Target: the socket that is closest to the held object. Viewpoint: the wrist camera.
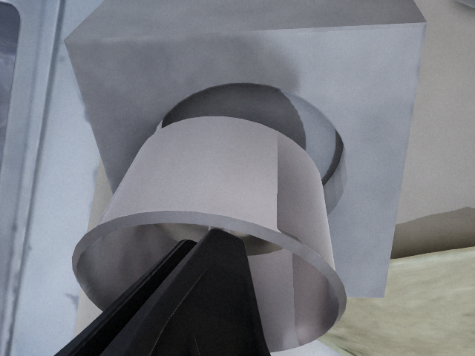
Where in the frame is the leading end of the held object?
(227, 187)
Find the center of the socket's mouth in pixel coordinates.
(246, 173)
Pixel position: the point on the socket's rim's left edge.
(149, 157)
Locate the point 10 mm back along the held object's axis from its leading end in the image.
(222, 214)
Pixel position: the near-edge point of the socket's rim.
(262, 84)
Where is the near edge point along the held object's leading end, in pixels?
(237, 117)
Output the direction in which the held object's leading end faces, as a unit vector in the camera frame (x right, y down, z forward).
[0.13, -0.74, 0.66]
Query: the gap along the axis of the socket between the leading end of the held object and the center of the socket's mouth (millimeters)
7.8 mm
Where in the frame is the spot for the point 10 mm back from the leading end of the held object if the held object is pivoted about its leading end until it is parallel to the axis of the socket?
(223, 209)
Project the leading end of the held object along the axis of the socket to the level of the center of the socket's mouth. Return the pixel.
(230, 171)
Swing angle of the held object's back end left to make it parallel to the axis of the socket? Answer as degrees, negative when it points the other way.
0
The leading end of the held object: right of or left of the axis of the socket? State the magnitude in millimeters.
Left, 5.2 mm
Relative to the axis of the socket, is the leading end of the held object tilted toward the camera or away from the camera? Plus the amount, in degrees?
Toward, 11 deg
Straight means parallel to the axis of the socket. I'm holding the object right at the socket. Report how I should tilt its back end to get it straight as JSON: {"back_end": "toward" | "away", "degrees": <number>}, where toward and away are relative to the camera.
{"back_end": "toward", "degrees": 11}
